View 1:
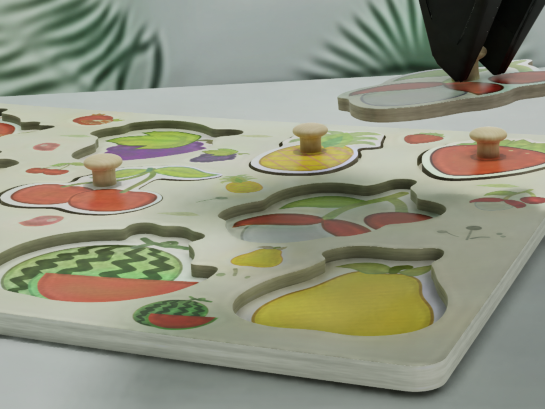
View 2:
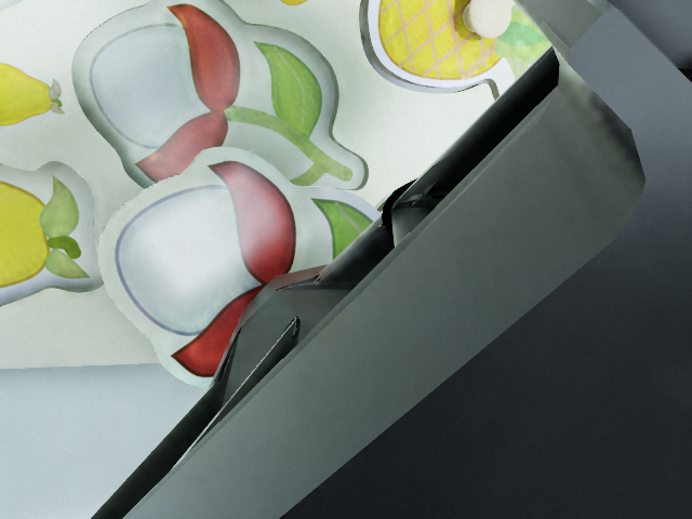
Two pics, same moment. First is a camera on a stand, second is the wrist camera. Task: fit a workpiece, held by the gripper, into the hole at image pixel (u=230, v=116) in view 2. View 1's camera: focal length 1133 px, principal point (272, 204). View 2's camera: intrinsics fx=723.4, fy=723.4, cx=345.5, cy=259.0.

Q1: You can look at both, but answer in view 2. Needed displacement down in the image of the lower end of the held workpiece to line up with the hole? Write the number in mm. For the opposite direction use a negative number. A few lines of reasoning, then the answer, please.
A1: Leading end at (278, 290), hole at (230, 116)
Gap along the axis ≈ 36.4 mm
Pushed straight in, it lands at (239, 261)
Its miss has a component of 145.3 px down in the image
Scale that way ≈ 3.85 px/mm
Offset = 145.3 / 3.85 = 37.7 mm
Final answer: -37.7
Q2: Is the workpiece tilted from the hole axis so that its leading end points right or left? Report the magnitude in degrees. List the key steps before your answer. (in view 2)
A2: Leading end at (278, 290)
10 mm back along its center line: (291, 296)
If it were straight, that would be at (291, 300)
The difference has a component of 0.3 px left
At about 4.66 px/mm, that's 0.3 / 4.66 = 0.1 mm
Its rear end leans asin(0.1 / 10) = 1° that way, so its leading end points right
Final answer: Right, 1°
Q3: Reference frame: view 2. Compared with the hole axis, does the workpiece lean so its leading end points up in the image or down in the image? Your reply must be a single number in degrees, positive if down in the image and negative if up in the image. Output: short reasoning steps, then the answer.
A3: Leading end at (278, 290)
10 mm back along its center line: (291, 296)
If it were straight, that would be at (291, 300)
The difference has a component of 3.9 px up in the image
At about 4.72 px/mm, that's 3.9 / 4.72 = 0.8 mm
Its rear end leans asin(0.8 / 10) = 5° that way, so its leading end points down in the image
Final answer: 5
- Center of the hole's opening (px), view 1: (329, 209)
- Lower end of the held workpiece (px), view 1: (454, 94)
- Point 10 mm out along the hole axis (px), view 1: (328, 177)
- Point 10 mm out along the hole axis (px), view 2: (239, 116)
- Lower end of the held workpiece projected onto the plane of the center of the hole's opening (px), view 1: (452, 215)
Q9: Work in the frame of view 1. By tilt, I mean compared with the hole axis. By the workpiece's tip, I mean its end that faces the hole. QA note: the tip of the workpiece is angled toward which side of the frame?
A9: Right
